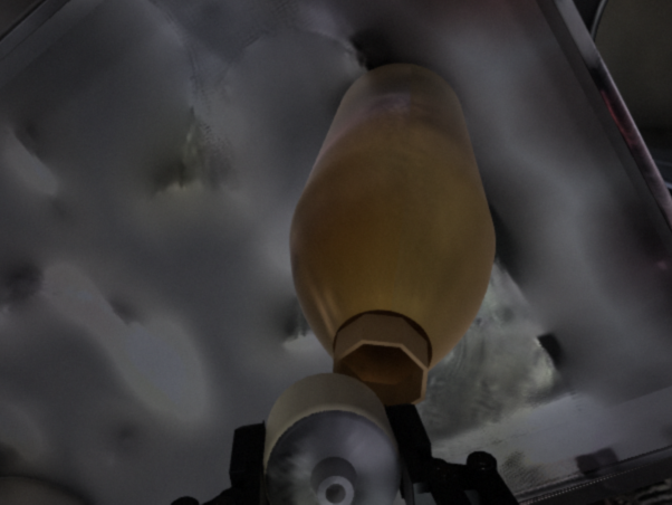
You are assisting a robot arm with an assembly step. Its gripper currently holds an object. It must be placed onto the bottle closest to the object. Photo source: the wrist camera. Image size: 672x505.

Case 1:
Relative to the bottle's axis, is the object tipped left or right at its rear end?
right

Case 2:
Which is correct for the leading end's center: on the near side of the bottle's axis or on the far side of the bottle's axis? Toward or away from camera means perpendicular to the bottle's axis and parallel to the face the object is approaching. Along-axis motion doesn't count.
far side

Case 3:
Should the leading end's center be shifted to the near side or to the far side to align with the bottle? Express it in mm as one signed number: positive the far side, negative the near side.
-10.2

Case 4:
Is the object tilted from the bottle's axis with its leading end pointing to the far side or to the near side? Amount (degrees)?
22 degrees to the far side
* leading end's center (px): (327, 431)
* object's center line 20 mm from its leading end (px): (332, 468)
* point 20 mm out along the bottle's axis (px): (376, 430)
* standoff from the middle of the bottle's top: 13.8 mm
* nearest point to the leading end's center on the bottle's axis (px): (377, 413)
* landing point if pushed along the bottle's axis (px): (333, 397)
